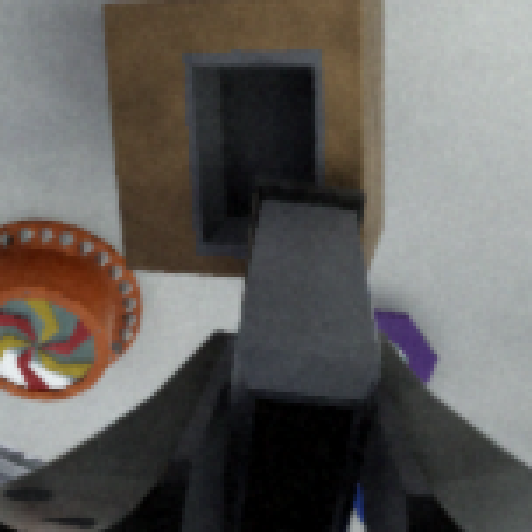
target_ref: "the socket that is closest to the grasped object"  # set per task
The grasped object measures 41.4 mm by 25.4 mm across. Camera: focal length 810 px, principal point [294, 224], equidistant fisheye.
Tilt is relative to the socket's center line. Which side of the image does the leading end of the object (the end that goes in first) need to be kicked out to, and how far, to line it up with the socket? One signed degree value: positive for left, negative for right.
-12°

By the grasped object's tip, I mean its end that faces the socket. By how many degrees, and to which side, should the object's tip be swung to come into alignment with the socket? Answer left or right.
12 degrees, right

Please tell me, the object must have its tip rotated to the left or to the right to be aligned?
To the right.

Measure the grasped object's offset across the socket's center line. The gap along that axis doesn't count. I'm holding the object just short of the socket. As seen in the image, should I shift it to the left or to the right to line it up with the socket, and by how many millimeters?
To the left, 13 mm

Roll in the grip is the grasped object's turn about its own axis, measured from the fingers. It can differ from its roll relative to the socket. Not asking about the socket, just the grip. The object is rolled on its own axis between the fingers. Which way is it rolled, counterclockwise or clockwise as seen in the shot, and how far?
Clockwise, 7°

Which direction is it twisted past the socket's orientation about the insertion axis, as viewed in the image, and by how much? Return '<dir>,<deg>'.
clockwise,8

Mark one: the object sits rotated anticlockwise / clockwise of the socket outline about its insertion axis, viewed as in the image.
clockwise

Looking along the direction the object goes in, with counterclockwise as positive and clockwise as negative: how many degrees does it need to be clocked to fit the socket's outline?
8°

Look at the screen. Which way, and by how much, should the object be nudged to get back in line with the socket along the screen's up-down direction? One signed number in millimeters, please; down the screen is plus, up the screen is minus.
-24 mm
